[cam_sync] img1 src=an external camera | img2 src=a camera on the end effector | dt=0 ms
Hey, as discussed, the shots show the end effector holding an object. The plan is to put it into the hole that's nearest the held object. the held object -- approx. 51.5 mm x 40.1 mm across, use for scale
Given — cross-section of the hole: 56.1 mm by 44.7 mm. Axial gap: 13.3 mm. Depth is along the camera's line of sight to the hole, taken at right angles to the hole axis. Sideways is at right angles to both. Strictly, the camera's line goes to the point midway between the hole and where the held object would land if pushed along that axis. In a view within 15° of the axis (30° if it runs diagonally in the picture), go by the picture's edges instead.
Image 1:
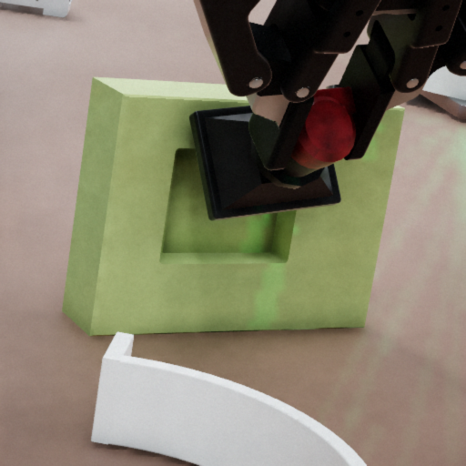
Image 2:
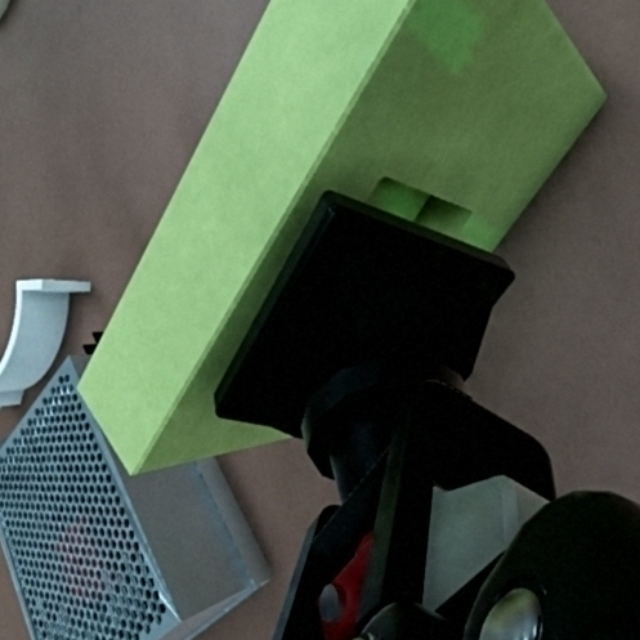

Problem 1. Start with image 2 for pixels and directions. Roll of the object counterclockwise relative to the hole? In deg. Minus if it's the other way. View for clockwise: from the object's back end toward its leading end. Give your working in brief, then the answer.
Across its leading end, its midline runs from (261,300) to (433,349)
Matched to the hole, that would run from (267,290) to (425,357)
So it's rolled about 8° counterclockwise
Final answer: 8
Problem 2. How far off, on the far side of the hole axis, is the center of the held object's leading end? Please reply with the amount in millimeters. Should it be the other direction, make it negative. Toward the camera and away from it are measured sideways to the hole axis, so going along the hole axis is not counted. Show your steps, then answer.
Image 2: leading end at (353,326), hole at (367,294)
Image 1: leading end at (262,160), hole at (233,207)
Let g be the gap along the axis, d the offset away from image 2's camera, and s the offset downward in image 2
s ≈ 7.2 mm
In image 2 it looks 2.5 mm out along the axis: 0.89 g + 0.45 d - 0.01 s = 2.5
In image 1 it looks -20.0 mm across the axis (down is positive): 1.0 d + 0.09 s = -20.0
Solving: g = 13.3 mm, d = -20.6 mm
Final answer: -20.6
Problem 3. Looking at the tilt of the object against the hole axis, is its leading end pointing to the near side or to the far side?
far side
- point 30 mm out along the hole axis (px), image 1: (272,231)
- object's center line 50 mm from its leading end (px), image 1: (319,125)
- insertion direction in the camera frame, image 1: [-0.47, -0.30, 0.83]
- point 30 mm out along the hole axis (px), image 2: (456,379)
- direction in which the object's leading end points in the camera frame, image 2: [-0.21, -0.63, 0.75]
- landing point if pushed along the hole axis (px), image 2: (313,286)
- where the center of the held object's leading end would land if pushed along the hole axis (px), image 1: (244,151)
